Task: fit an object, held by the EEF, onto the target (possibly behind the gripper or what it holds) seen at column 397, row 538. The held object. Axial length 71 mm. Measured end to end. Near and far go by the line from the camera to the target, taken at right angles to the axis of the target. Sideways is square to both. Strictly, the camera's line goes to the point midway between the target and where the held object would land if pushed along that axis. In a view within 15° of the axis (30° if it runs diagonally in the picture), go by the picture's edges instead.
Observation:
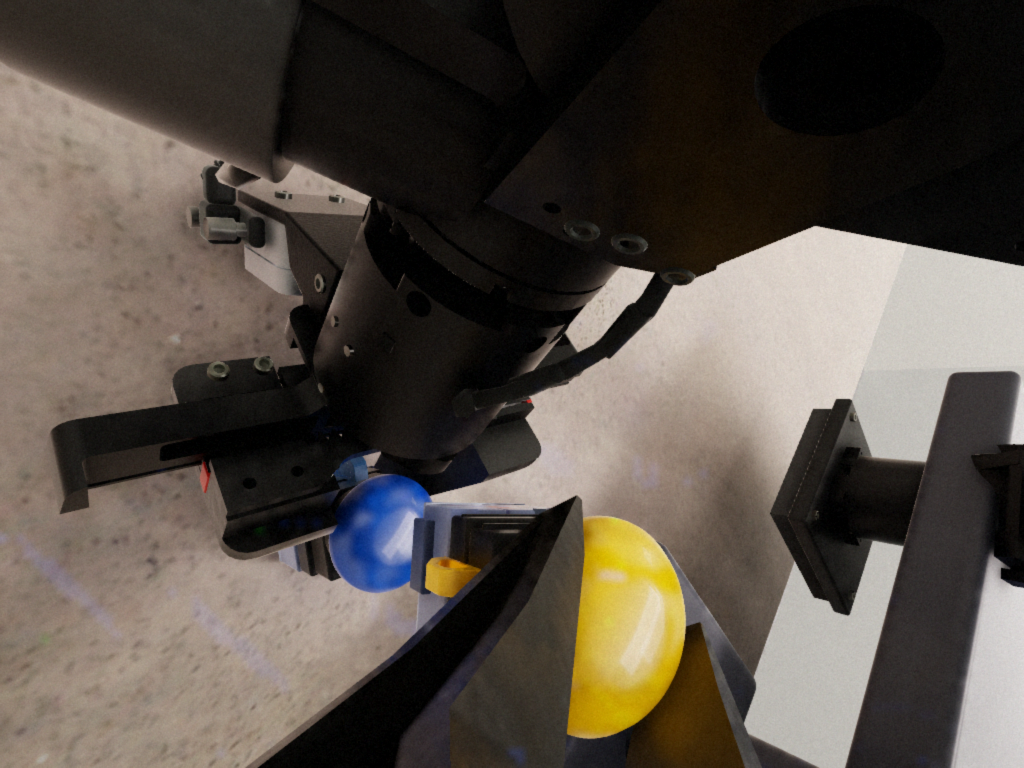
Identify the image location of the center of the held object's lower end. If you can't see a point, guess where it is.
(468,569)
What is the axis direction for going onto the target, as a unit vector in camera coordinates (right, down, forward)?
[-0.65, 0.02, 0.76]
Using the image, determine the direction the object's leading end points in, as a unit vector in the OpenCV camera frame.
[-0.49, 0.13, 0.86]
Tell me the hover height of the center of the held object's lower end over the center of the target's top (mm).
36.4 mm
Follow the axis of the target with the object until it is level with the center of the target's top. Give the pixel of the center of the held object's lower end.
(405,544)
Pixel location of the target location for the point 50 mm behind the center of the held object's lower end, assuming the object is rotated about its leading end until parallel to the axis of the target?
(598,622)
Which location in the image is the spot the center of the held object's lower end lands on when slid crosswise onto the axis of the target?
(459,562)
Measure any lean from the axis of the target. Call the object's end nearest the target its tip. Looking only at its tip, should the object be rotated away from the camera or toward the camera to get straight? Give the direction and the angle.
Toward the camera, 12.6°
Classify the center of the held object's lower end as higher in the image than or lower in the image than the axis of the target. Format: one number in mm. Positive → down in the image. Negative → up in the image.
1.0
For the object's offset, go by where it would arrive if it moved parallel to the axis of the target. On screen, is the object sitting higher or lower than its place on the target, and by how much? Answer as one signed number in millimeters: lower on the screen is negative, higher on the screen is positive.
-1.0 mm
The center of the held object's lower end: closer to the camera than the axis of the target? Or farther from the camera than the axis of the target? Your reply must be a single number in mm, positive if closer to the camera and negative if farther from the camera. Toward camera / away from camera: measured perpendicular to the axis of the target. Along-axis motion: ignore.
-4.0
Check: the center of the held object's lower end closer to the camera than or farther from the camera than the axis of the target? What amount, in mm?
Farther, 4.0 mm
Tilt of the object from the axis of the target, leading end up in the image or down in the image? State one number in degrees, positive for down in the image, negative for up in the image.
0.5
